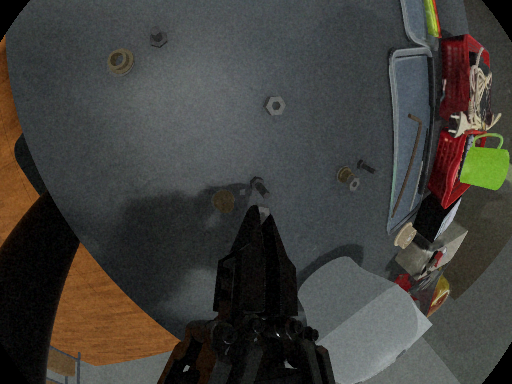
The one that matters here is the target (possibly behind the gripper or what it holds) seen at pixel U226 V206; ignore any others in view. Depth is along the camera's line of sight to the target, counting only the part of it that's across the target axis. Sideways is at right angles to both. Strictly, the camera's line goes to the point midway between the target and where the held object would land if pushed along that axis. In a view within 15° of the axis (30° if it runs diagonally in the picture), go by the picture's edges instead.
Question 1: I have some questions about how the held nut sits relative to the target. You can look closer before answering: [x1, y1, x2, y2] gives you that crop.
[180, 140, 300, 260]
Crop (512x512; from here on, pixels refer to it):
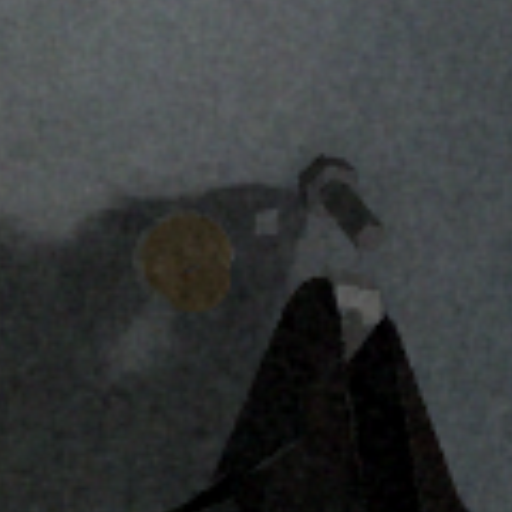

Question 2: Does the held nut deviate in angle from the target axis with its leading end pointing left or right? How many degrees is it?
right, 1 deg

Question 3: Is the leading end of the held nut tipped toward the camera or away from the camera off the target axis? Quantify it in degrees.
away, 4 deg
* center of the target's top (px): (198, 285)
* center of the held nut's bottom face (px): (332, 305)
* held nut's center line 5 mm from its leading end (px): (343, 323)
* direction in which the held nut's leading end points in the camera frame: [-0.31, -0.41, 0.86]
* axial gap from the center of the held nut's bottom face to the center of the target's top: 0.0123 m
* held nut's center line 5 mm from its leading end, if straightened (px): (345, 325)
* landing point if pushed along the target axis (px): (303, 261)
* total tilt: 4 deg
